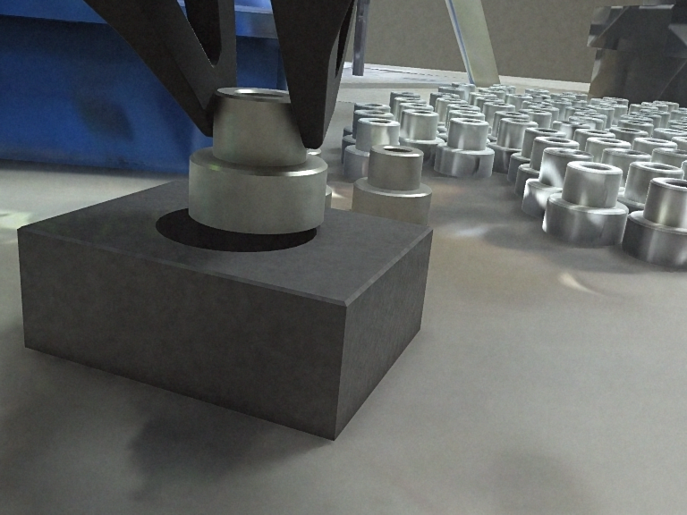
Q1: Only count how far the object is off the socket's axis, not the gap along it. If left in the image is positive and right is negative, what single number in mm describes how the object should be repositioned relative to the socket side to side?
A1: +4.1 mm
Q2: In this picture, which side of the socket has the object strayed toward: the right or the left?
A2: It has strayed toward the right.
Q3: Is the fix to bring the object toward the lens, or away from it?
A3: Toward the lens, 3.6 mm.
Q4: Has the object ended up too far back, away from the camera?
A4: Yes
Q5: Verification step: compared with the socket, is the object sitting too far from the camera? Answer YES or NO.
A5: YES
